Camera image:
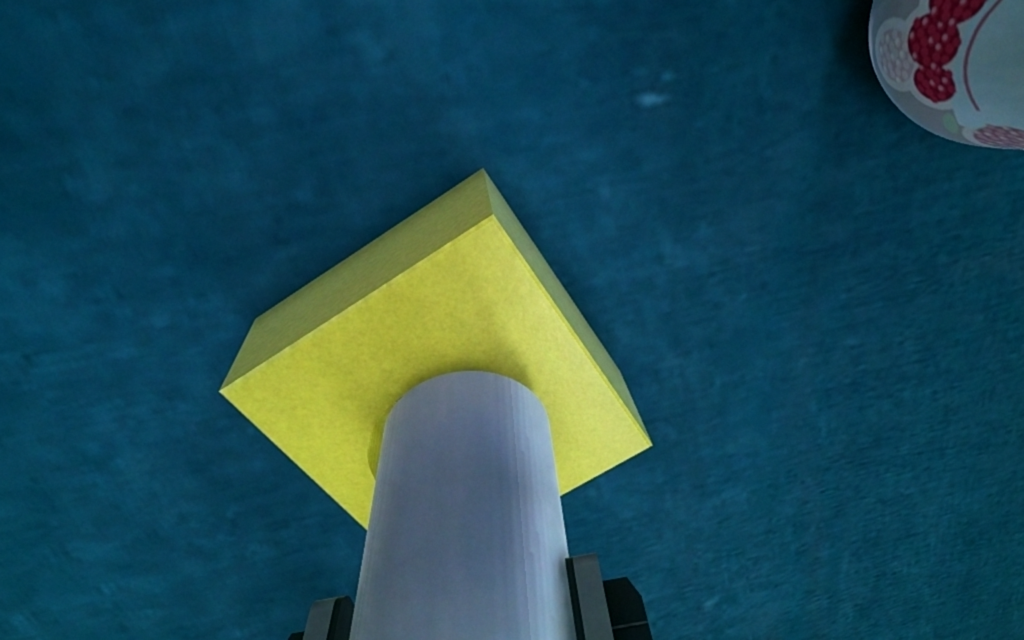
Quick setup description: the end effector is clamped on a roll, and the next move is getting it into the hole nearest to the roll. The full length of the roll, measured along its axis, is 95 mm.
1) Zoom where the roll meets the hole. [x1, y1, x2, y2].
[120, 70, 690, 640]
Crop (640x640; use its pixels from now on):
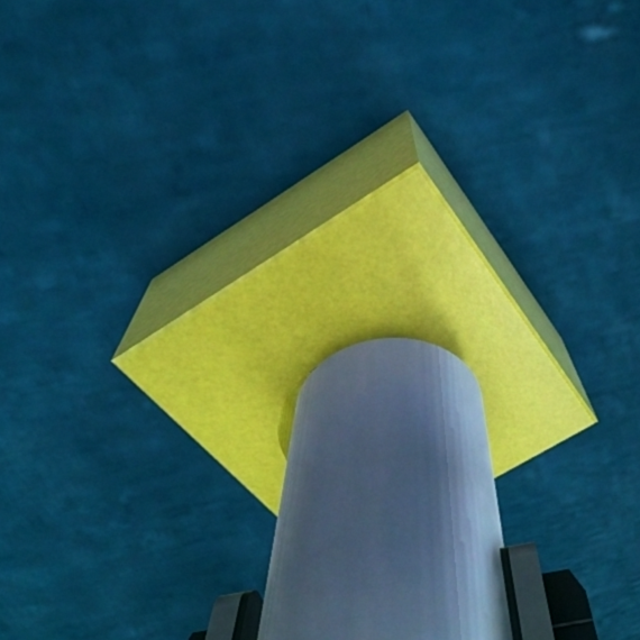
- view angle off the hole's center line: 38 deg

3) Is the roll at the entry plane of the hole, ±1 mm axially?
no
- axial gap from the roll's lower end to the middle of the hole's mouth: 11.1 mm
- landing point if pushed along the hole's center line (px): (387, 385)

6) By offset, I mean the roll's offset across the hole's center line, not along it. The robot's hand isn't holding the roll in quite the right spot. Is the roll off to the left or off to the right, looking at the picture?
It's off to the right.

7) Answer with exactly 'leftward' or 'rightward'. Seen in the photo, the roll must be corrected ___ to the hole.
leftward

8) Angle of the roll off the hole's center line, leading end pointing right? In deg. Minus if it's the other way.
3

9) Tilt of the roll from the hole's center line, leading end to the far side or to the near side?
near side

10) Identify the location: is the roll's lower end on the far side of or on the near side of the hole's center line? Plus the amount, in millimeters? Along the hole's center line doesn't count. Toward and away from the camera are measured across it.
13.4 mm to the near side

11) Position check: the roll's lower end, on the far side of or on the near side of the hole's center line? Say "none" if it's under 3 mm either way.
near side
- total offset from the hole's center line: 14.1 mm
